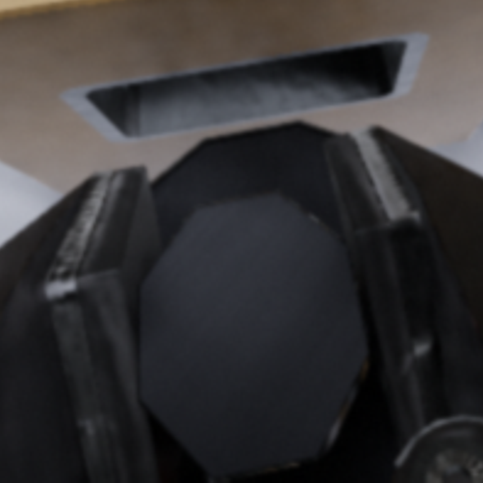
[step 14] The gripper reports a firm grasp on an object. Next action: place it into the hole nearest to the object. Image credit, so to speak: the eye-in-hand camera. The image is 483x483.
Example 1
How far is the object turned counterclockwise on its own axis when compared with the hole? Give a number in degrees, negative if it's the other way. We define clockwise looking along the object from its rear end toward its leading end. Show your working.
Across its leading end, its midline runs from (203, 167) to (318, 145)
Matched to the hole, that would run from (202, 167) to (318, 145)
So it's rolled about 1° counterclockwise
So: +1

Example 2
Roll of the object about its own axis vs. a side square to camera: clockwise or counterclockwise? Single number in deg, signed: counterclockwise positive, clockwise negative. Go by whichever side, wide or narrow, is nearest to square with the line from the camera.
+4

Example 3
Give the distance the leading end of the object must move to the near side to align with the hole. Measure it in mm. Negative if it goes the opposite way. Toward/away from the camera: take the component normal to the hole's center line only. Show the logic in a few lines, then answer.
Leading end at (261, 156), hole at (254, 93)
Gap along the axis ≈ 11.0 mm
Pushed straight in, it lands at (253, 94)
Its miss has a component of 0.5 px to the far side
Scale that way ≈ 1.75 px/mm
Offset = 0.5 / 1.75 = 0.3 mm
So: +0.3
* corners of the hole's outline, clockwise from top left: (80, 91), (409, 38), (392, 95), (128, 139)
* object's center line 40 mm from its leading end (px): (302, 465)
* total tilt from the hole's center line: 6°
